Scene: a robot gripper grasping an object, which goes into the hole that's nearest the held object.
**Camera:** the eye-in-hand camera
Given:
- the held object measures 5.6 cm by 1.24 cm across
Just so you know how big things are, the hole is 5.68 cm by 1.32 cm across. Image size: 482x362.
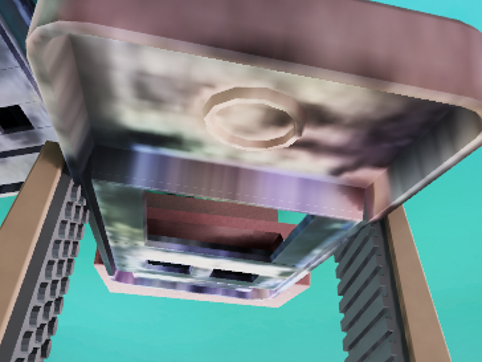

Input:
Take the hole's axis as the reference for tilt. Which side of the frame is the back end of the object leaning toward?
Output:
Right
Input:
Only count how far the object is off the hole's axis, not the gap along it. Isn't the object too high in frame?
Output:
No
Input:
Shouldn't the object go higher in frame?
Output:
Yes
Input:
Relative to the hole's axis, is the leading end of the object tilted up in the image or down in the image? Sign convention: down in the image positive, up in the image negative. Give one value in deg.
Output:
+1
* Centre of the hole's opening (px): (208, 242)
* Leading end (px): (193, 276)
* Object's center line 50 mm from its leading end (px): (209, 235)
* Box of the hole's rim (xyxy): [128, 216, 283, 267]
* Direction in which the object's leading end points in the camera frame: [-0.18, 0.31, 0.93]
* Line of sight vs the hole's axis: 16°
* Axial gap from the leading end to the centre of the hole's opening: 2 mm
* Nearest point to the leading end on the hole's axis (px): (208, 240)
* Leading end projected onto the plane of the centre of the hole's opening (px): (193, 277)
